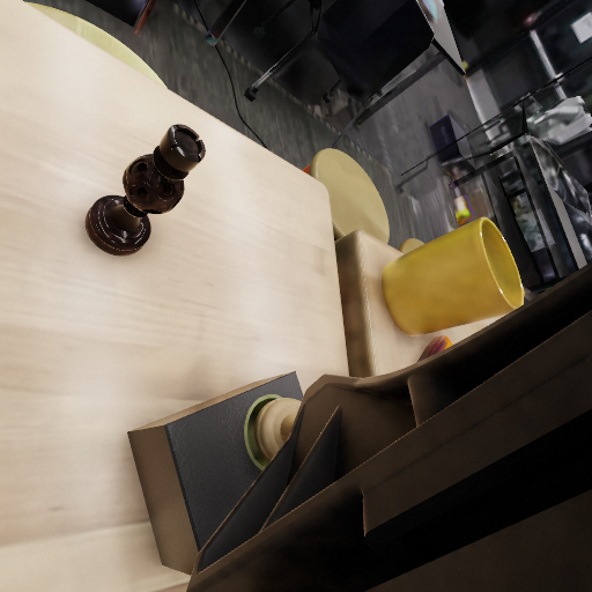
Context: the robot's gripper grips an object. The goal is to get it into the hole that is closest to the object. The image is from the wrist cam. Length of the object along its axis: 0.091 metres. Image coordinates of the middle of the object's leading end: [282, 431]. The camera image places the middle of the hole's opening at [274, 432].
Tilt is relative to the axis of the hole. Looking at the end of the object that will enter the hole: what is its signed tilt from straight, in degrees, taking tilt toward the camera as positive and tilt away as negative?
-16°

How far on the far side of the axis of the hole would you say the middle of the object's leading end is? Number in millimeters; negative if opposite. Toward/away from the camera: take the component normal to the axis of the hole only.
1.6
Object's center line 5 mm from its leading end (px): [287, 431]
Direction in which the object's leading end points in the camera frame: [-0.46, 0.32, 0.83]
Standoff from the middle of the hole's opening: 4.4 mm
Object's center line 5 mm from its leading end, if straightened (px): [289, 430]
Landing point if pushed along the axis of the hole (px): [276, 432]
